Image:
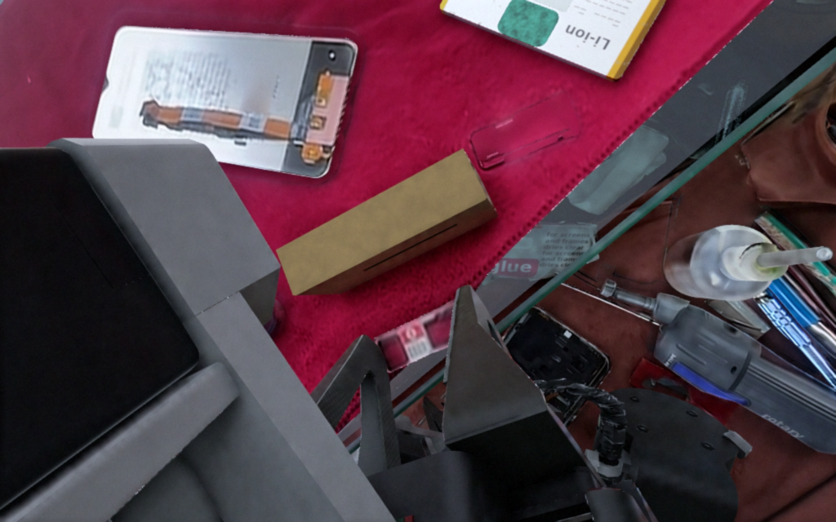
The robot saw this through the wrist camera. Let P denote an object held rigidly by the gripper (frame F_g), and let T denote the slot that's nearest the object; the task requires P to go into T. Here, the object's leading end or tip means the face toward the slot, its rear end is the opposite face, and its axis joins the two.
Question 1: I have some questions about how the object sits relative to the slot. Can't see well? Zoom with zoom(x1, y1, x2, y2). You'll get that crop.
zoom(310, 170, 540, 400)
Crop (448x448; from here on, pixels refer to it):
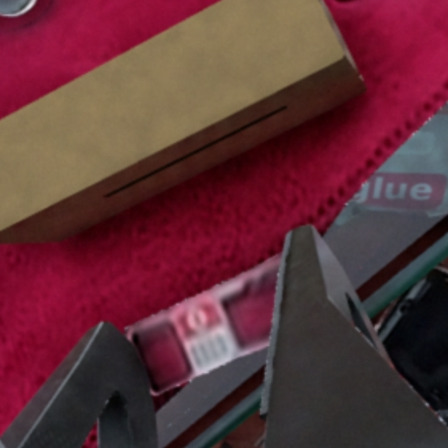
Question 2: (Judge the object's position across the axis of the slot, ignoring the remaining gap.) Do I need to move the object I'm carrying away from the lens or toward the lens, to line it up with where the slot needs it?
I need to move it away from the lens.
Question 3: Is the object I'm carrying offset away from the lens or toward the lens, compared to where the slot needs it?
It's offset toward the lens.
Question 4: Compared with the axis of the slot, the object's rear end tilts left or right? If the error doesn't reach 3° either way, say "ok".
ok
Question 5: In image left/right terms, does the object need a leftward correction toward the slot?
No
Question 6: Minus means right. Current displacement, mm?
7.2 mm
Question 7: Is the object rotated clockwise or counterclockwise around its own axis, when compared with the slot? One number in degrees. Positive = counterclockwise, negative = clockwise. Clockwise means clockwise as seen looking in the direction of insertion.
3.6
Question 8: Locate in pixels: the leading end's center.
(211, 284)
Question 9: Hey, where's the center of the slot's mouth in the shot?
(192, 153)
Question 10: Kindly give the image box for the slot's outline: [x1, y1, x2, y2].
[101, 105, 288, 197]
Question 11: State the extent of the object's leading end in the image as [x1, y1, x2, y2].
[121, 240, 306, 325]
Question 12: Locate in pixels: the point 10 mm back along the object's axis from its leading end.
(232, 331)
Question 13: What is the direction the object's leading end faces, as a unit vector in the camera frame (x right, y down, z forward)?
[-0.41, -0.90, 0.15]
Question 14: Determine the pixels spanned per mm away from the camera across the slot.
1.0
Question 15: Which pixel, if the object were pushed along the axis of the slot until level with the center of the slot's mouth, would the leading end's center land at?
(158, 161)
